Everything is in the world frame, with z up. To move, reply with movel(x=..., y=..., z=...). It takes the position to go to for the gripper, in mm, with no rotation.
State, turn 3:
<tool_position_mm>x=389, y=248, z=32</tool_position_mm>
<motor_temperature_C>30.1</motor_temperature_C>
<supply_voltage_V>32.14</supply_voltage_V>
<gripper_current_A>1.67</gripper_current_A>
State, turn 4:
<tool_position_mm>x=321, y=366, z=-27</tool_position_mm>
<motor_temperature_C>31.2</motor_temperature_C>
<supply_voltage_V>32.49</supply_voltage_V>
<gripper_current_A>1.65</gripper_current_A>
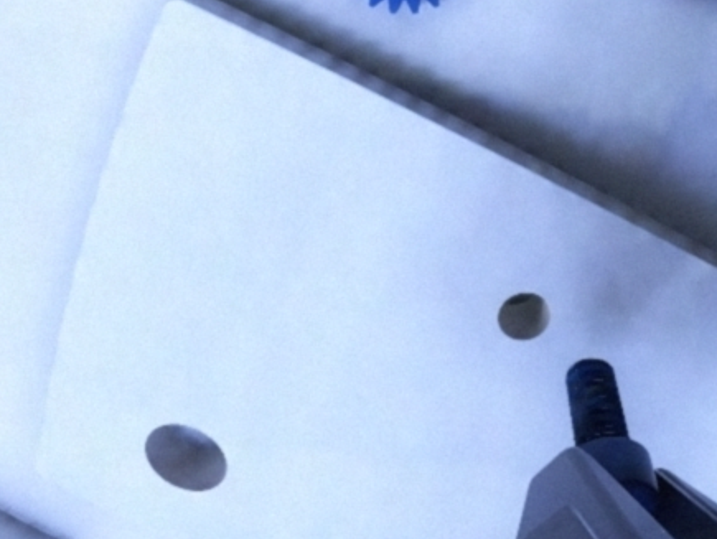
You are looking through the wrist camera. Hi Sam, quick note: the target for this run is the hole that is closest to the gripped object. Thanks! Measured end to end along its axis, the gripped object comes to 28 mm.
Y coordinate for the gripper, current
366
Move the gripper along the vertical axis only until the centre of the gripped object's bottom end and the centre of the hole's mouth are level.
movel(x=321, y=366, z=-37)
